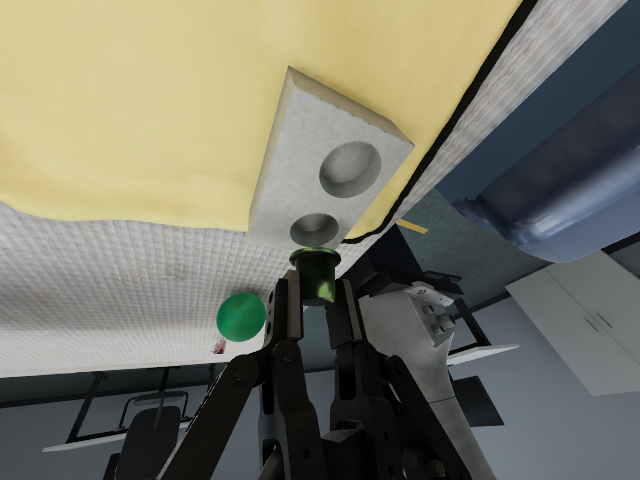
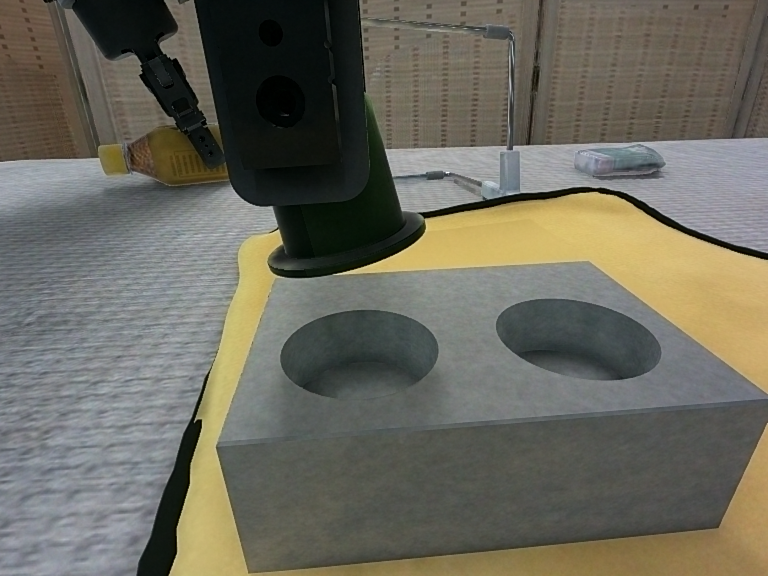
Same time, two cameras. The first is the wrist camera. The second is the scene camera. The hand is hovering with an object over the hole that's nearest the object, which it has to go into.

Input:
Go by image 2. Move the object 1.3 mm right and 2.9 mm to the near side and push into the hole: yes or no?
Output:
No. Tilt the object's tail end 12 degrees right and 4 degrees to the near side, pivoting on its leading end. Then make that move, and slide it straight in.

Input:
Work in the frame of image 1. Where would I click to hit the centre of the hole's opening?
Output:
(314, 231)

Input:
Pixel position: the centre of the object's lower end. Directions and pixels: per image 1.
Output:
(315, 258)

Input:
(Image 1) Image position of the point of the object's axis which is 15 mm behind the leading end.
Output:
(315, 280)

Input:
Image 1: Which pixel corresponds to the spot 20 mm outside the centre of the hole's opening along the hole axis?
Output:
(318, 253)

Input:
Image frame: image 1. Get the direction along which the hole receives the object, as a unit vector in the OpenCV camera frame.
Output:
[-0.16, -0.76, 0.63]

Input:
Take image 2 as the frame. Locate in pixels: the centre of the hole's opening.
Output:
(359, 347)

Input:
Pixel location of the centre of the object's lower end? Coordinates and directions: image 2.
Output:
(347, 245)

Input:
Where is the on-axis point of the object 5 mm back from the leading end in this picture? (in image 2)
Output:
(341, 222)

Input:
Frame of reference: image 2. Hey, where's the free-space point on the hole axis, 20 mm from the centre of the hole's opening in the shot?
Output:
(355, 268)

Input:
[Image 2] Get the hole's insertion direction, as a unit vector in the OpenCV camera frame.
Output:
[0.02, 0.90, 0.43]

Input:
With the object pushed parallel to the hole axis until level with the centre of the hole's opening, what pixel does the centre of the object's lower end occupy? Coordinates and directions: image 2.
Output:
(354, 341)

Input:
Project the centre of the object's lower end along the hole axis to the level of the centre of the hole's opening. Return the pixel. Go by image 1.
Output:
(310, 232)

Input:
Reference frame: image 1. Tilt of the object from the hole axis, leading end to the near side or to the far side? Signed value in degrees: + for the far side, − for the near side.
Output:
-8

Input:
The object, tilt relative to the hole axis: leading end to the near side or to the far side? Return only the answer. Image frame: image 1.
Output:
near side
